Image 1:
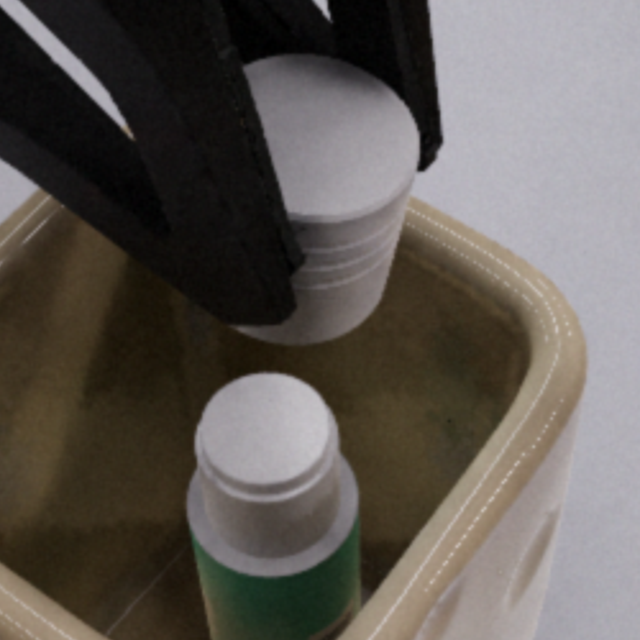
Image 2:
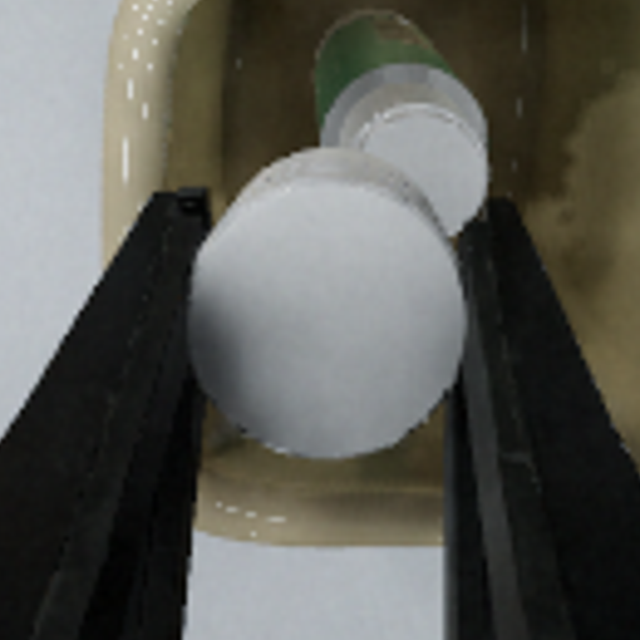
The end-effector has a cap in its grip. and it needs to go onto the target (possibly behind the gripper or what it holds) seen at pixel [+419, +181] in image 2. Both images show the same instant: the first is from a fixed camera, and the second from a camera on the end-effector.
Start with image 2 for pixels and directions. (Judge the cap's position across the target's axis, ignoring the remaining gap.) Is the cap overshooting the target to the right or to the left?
left
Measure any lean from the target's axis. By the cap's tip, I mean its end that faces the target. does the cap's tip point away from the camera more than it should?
yes
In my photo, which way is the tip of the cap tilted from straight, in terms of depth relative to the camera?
Away from the camera
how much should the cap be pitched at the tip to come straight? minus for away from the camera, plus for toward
+8.1°
